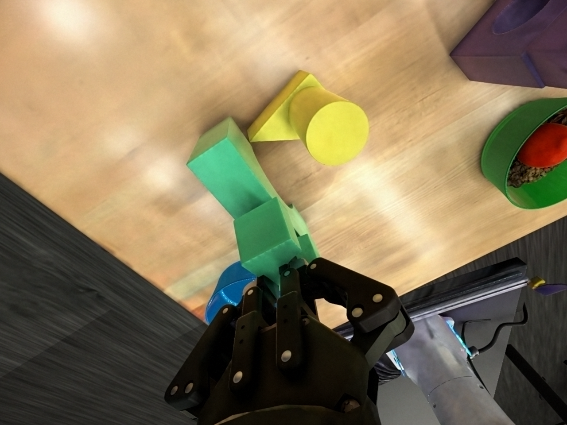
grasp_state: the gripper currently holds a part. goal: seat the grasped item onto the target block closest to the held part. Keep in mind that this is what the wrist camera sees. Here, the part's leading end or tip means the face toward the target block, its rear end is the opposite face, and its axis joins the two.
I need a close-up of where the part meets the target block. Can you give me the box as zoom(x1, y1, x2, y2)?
zoom(90, 80, 380, 370)
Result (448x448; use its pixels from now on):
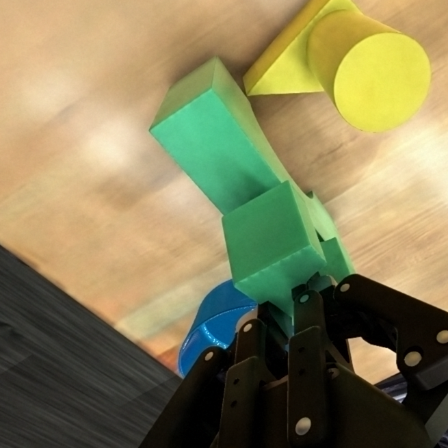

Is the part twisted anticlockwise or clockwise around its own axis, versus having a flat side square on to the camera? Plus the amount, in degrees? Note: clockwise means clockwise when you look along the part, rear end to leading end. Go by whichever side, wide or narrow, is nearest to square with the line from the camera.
Anticlockwise, 18°

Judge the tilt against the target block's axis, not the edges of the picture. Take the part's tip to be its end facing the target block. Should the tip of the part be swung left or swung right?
It should be swung right.

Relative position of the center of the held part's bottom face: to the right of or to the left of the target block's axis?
Right

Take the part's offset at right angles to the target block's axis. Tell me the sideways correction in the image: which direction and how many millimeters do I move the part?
Left, 9.6 mm

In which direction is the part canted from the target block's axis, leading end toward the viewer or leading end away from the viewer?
Toward

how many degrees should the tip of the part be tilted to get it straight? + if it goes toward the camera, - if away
-17°

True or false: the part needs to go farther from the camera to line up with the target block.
False

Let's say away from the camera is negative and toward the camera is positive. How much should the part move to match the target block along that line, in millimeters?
+2.5 mm
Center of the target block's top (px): (269, 221)
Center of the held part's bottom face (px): (290, 235)
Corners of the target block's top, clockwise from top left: (146, 131), (211, 87), (359, 286), (309, 313)
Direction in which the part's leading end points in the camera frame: [-0.25, -0.72, 0.65]
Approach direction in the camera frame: [-0.13, -0.51, 0.85]
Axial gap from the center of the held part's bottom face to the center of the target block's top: 13.5 mm
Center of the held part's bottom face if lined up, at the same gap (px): (271, 235)
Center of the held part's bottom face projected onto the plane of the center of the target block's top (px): (287, 221)
